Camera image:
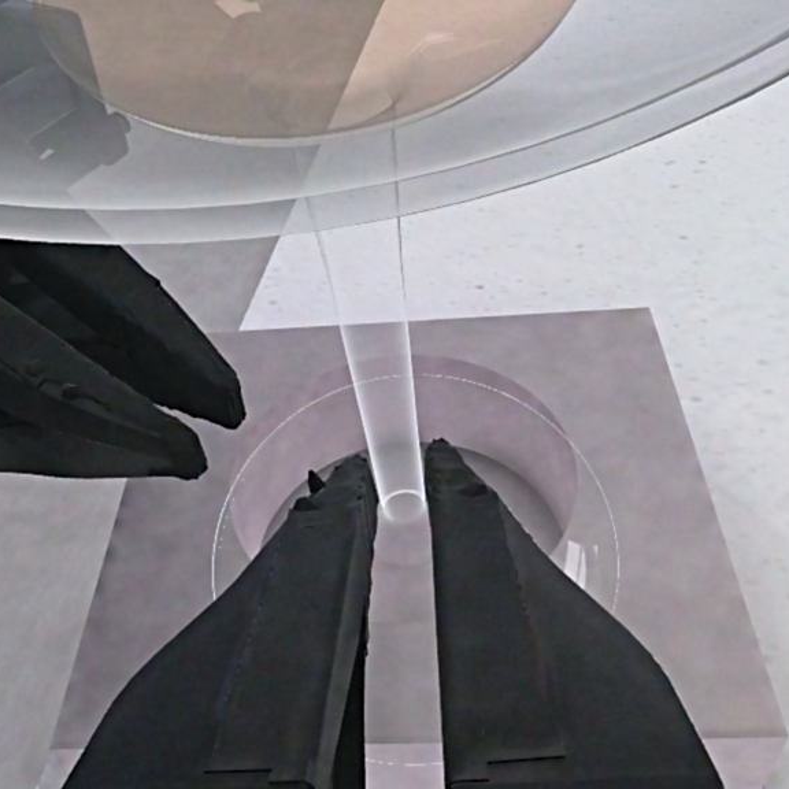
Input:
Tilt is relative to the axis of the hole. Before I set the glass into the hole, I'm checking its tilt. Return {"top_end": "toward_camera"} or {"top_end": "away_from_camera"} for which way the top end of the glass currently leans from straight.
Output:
{"top_end": "toward_camera"}
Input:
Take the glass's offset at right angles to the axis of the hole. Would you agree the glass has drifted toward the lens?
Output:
Yes
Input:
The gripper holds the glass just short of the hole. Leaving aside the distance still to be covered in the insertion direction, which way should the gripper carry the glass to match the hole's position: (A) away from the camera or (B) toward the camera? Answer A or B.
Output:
A
